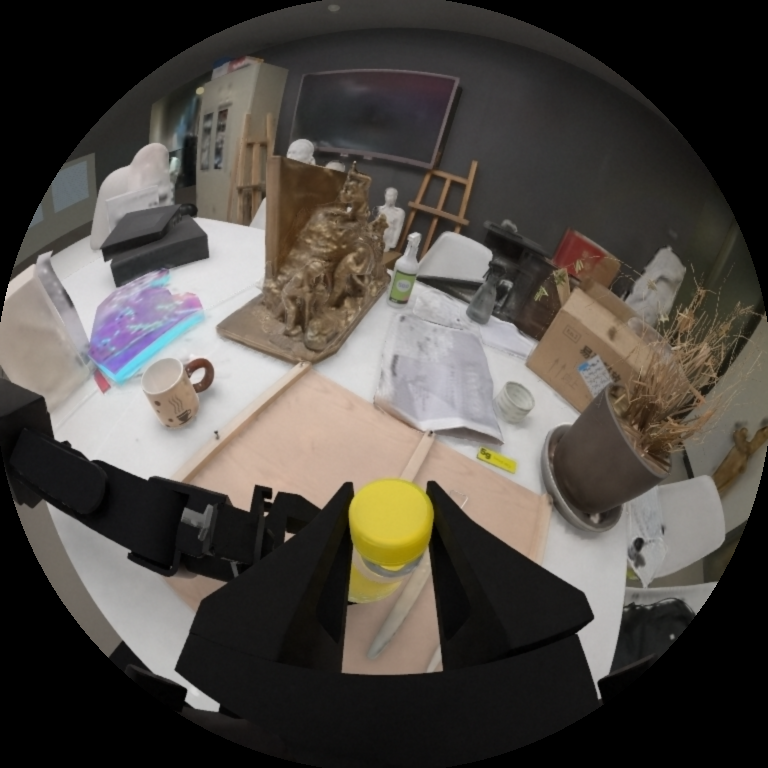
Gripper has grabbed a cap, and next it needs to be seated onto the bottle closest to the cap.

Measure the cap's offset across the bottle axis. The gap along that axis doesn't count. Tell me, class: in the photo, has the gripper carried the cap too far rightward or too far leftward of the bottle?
It has carried it too far leftward.
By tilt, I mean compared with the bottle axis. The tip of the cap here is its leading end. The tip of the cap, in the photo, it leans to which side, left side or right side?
right
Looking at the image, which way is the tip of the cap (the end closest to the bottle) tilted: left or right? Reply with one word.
right
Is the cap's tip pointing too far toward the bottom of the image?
Yes
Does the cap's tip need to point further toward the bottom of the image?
No
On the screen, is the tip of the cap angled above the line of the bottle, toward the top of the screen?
No
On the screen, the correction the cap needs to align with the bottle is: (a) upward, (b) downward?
(b) downward
